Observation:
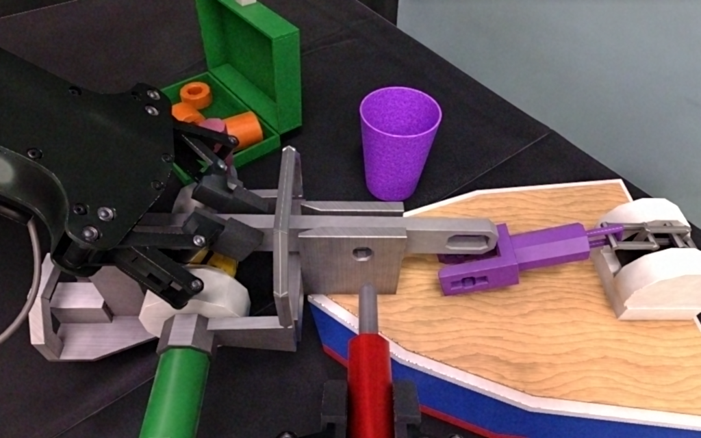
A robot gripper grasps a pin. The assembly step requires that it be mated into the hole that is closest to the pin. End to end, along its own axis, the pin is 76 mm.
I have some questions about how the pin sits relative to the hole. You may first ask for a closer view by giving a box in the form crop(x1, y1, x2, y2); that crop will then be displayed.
crop(300, 210, 450, 360)
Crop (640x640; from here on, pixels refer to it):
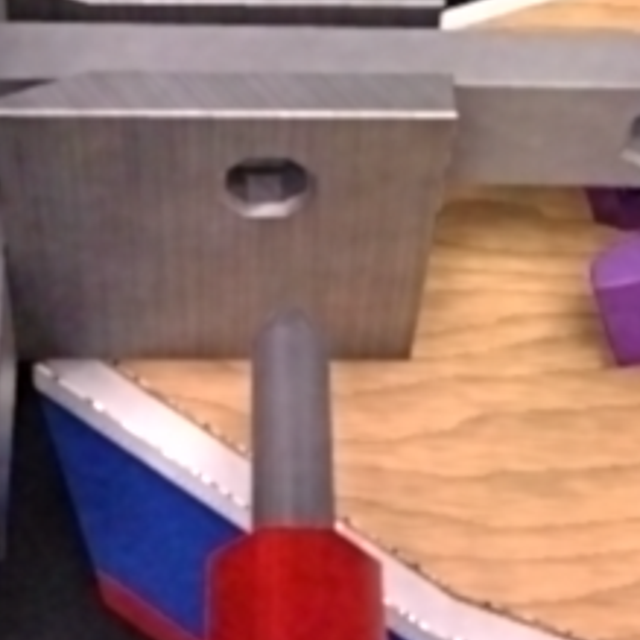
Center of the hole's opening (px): (267, 186)
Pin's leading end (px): (289, 318)
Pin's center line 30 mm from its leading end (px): (293, 549)
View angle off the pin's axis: 46°
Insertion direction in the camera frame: [-0.01, -0.77, 0.64]
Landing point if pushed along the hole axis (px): (284, 185)
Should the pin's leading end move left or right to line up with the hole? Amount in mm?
Left, 1.9 mm
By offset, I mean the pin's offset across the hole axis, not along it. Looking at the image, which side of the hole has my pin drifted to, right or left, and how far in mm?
Right, 1.9 mm
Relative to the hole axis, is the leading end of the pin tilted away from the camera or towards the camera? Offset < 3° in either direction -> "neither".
Away
